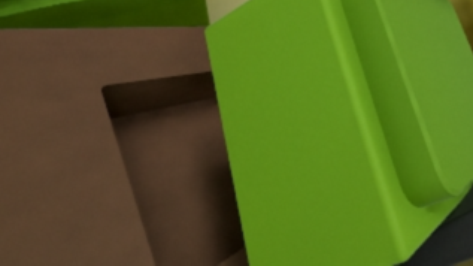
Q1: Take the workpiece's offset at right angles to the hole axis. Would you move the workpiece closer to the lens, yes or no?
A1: No
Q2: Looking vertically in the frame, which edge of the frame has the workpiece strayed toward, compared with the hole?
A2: The bottom edge
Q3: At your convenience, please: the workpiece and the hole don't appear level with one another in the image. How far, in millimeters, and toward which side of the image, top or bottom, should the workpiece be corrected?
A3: Toward the top, 6 mm
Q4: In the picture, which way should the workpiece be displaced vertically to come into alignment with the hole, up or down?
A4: Up
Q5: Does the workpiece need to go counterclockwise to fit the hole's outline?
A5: Yes
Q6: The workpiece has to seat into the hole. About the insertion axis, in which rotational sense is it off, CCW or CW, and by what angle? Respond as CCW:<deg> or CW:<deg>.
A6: CW:5
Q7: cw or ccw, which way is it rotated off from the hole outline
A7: cw
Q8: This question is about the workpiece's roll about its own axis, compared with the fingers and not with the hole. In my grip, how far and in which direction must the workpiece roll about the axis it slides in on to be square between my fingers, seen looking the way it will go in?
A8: 6° counterclockwise
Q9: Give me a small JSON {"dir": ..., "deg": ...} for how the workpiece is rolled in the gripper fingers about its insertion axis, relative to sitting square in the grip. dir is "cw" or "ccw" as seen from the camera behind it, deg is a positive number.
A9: {"dir": "cw", "deg": 6}
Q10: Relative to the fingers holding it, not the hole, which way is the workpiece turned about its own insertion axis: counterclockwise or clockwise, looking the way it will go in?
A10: Clockwise
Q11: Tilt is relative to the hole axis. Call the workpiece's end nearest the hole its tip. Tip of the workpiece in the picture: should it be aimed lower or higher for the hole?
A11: lower
